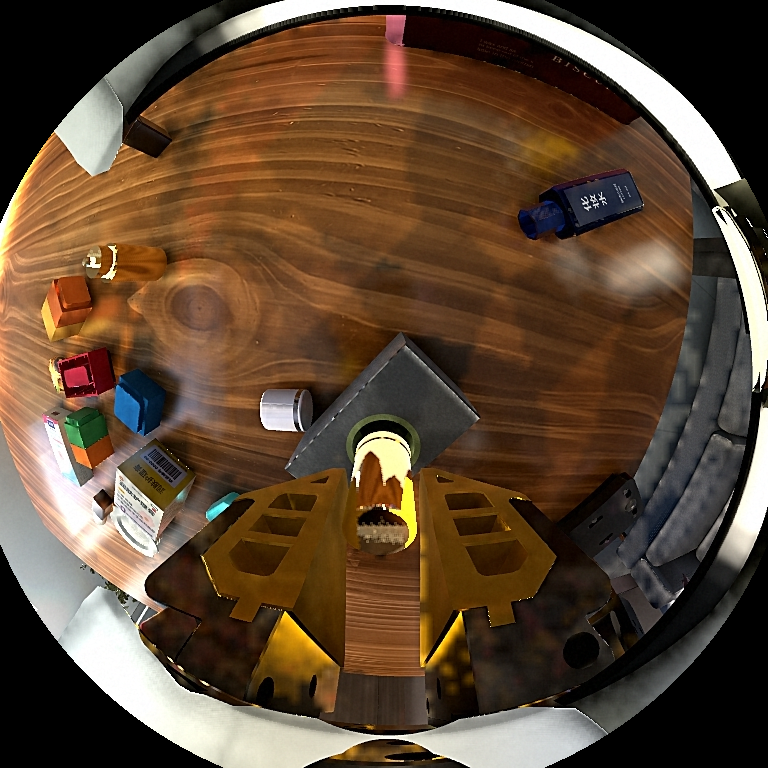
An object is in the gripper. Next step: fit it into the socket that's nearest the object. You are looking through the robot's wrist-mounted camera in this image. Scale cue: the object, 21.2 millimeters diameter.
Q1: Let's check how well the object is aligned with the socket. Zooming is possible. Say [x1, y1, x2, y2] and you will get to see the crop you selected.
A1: [270, 370, 500, 600]
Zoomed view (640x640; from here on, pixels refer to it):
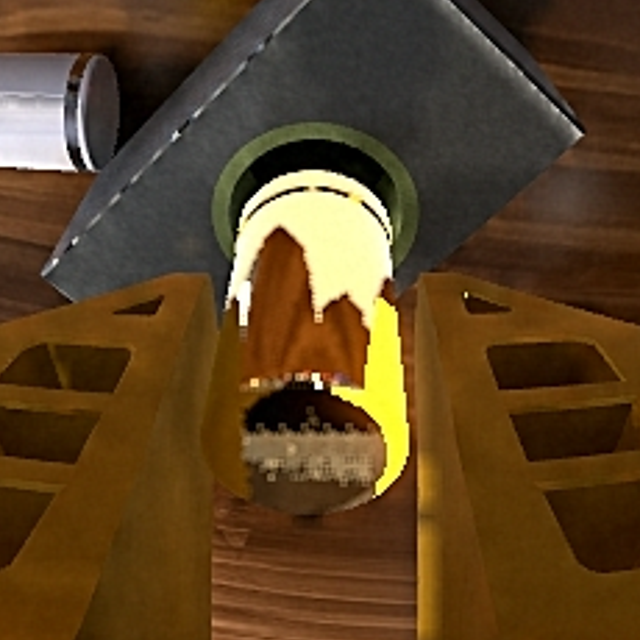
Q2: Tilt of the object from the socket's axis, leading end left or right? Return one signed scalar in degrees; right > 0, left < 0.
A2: 0
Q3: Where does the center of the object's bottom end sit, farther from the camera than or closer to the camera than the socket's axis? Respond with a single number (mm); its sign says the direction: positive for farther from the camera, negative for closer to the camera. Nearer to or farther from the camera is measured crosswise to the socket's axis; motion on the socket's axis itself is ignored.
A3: -2.0
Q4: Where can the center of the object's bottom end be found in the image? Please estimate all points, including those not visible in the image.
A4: (314, 237)
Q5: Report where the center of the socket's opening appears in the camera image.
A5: (315, 217)
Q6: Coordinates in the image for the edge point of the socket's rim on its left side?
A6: (228, 214)
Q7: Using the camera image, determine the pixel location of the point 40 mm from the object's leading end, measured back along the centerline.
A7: (305, 447)
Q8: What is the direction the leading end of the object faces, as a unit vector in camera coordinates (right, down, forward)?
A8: [0.02, -0.31, 0.95]
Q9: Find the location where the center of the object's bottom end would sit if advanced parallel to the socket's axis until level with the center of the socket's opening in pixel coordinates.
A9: (315, 206)
